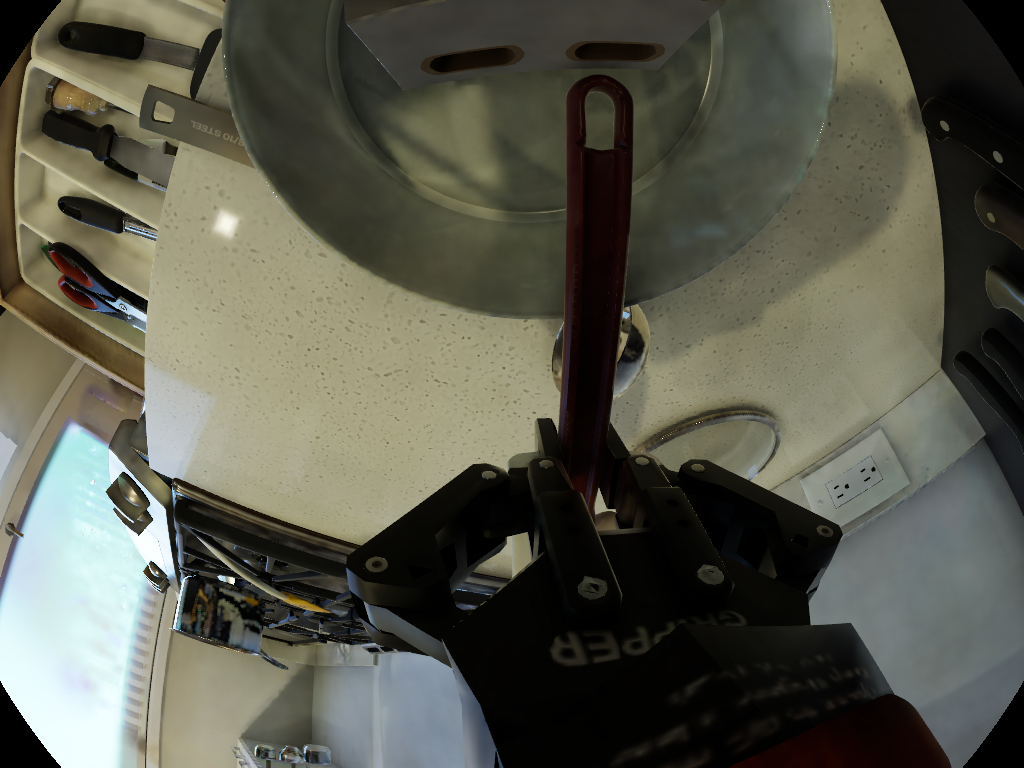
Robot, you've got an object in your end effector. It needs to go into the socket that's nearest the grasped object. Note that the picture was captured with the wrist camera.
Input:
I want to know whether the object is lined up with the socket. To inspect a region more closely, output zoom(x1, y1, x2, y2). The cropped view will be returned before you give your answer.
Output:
zoom(500, 10, 820, 330)
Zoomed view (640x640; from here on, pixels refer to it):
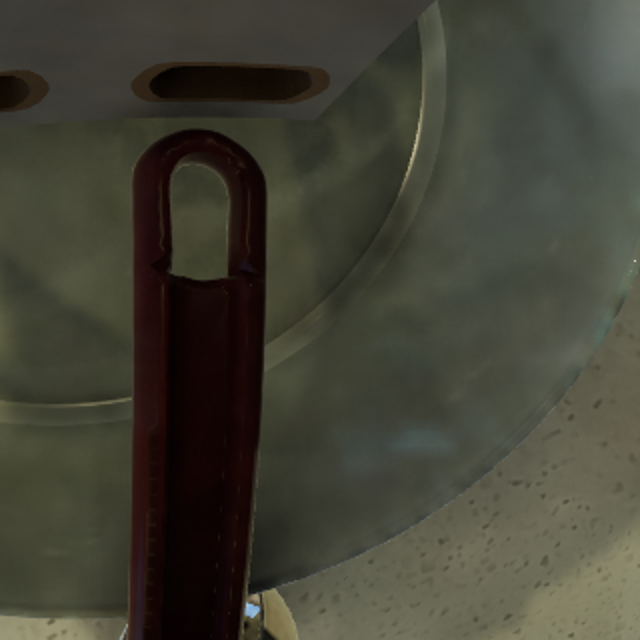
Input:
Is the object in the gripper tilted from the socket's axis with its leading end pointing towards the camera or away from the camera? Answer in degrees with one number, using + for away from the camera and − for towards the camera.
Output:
-3
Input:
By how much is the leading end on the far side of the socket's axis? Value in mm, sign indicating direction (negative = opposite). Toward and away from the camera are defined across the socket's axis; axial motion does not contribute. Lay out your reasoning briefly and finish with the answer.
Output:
Leading end at (199, 130), socket at (231, 83)
Gap along the axis ≈ 3.0 mm
Pushed straight in, it lands at (196, 113)
Its miss has a component of 26.4 px away from the camera
Scale that way ≈ 2.52 px/mm
Offset = 26.4 / 2.52 = 10.5 mm
Answer: 10.5
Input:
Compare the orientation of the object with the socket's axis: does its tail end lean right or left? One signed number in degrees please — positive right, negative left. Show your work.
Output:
Leading end at (199, 130)
50 mm back along its center line: (194, 446)
If it were straight, that would be at (238, 447)
The difference has a component of 44.2 px left
At about 6.64 px/mm, that's 44.2 / 6.64 = 6.7 mm
Its tail end leans asin(6.7 / 50) = 8° that way, so its leading end points right
Answer: -8
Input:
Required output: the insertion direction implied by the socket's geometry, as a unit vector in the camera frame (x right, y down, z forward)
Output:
[-0.12, -0.93, -0.36]
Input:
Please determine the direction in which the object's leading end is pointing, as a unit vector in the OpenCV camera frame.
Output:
[0.00, -0.90, -0.43]
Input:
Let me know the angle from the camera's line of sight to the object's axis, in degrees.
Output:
72
